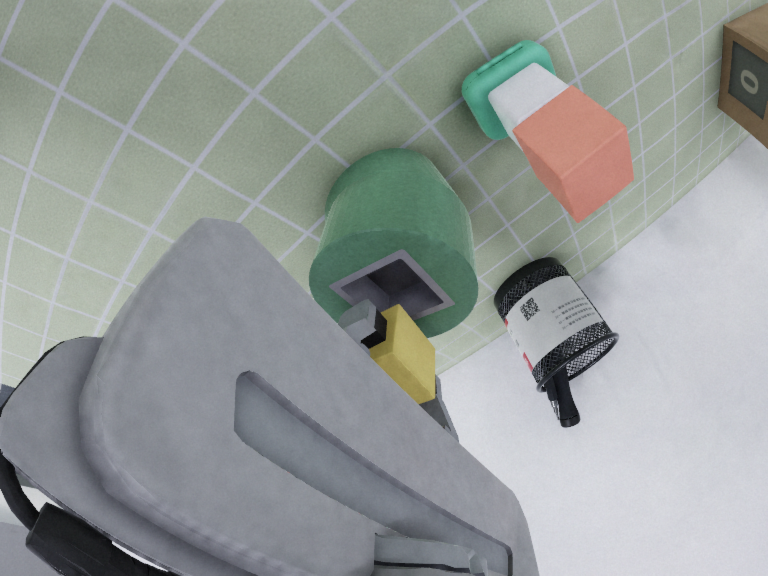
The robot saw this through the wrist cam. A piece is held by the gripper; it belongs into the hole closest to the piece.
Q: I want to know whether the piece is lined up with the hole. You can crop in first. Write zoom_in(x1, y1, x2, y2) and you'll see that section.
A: zoom_in(290, 190, 490, 390)
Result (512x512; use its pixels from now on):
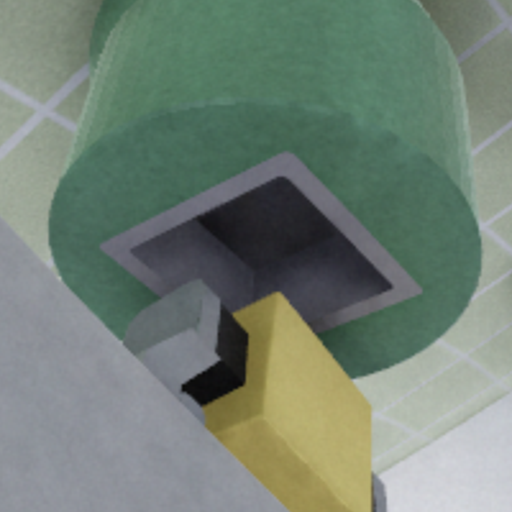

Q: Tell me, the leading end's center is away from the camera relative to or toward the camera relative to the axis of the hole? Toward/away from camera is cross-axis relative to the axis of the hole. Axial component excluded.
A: away

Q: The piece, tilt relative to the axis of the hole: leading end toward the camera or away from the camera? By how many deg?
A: 14.5 degrees away

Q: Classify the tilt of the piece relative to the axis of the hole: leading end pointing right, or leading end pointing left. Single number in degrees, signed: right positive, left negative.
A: 2.6

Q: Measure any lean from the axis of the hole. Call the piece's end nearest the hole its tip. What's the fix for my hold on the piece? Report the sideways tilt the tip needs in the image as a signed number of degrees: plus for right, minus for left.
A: -2.6°
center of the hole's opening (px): [262, 269]
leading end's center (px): [254, 382]
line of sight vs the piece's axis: 42.6 degrees
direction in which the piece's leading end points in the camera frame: [0.13, -0.56, 0.82]
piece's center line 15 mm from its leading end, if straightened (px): [247, 448]
